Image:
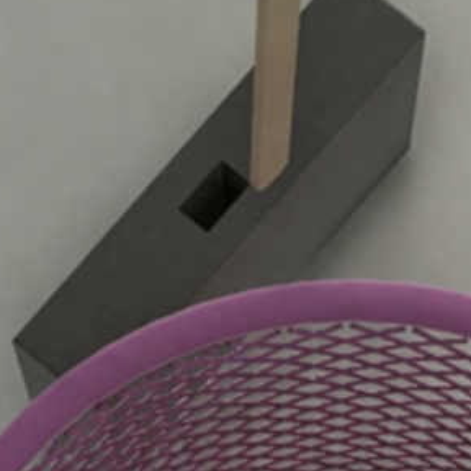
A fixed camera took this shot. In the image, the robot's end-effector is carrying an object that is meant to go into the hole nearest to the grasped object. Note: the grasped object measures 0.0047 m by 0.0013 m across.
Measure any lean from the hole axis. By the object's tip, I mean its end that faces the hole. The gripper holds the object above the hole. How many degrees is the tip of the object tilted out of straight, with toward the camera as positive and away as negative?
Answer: -1.9°

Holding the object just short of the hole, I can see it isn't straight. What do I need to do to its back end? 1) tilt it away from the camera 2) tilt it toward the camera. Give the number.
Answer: 1

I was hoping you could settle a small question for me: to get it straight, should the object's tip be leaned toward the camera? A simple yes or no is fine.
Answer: Yes

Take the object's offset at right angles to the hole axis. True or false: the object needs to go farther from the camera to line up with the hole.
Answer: True

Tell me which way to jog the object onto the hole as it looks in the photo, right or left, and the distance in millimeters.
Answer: Left, 6.2 millimeters

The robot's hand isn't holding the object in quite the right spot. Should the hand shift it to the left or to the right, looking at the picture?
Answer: It should shift it to the left.
